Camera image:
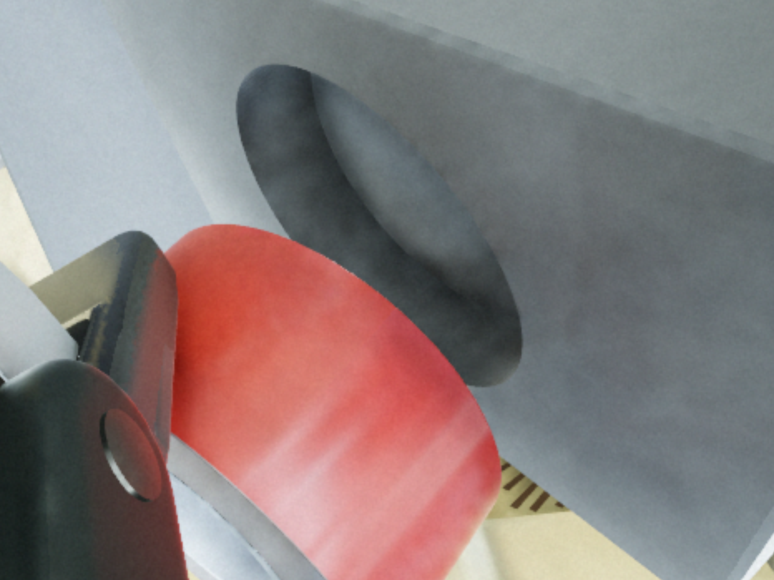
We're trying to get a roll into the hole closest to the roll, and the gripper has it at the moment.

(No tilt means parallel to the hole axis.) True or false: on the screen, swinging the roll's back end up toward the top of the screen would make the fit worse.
False
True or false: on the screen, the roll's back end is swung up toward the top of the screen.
False
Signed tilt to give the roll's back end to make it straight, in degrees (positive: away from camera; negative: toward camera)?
+14°
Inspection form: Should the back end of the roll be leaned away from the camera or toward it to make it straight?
The back end should be leaned 14° away from the camera.
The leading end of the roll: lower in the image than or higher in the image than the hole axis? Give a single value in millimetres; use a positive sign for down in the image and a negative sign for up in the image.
+10.5
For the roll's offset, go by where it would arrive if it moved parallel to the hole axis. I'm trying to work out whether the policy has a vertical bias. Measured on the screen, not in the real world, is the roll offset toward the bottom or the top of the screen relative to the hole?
Bottom
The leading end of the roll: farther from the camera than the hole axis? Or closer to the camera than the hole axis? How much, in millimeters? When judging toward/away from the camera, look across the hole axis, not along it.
closer, 1.7 mm
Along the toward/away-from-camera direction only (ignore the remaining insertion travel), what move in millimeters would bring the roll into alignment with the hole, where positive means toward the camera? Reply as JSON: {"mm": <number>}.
{"mm": -1.7}
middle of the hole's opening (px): (364, 240)
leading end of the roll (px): (318, 386)
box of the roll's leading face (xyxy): [170, 222, 503, 523]
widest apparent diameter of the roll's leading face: 411 px
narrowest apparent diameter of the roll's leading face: 181 px
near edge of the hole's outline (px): (430, 164)
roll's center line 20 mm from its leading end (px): (217, 501)
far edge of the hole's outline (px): (326, 284)
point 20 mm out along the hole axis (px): (255, 334)
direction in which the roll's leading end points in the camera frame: [0.62, -0.66, 0.41]
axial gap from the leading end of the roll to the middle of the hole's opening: 18.7 mm
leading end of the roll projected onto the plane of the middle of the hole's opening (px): (419, 295)
